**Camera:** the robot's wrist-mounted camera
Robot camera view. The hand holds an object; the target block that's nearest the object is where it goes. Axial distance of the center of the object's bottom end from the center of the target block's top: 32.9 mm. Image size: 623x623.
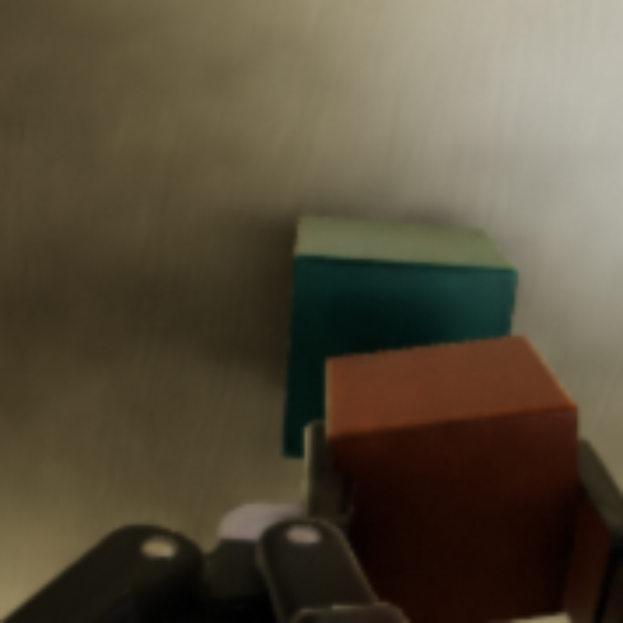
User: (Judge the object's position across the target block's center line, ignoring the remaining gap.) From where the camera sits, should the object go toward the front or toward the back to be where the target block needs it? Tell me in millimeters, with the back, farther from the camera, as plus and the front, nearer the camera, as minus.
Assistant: -4.6 mm
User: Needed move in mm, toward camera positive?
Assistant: 4.6 mm
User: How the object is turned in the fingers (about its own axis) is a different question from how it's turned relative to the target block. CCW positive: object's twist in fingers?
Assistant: +11°
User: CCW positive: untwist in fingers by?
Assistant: -11°
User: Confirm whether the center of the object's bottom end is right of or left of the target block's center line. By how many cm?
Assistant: 0.37 cm right
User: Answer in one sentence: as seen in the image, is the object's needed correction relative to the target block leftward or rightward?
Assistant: Its needed correction is leftward.
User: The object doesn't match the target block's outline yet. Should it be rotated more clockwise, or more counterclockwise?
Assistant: It should be rotated more clockwise.
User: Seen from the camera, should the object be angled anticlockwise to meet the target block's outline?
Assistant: No
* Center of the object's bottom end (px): [434, 438]
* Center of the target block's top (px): [397, 367]
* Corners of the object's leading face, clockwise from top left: [323, 355], [527, 332], [534, 513], [344, 536]
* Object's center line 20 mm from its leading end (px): [446, 481]
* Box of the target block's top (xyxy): [280, 254, 519, 471]
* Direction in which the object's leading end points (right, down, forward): [0.00, -0.24, 0.97]
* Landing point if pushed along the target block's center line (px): [418, 381]
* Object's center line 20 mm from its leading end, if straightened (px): [446, 482]
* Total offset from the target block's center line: 0.59 cm
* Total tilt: 1°
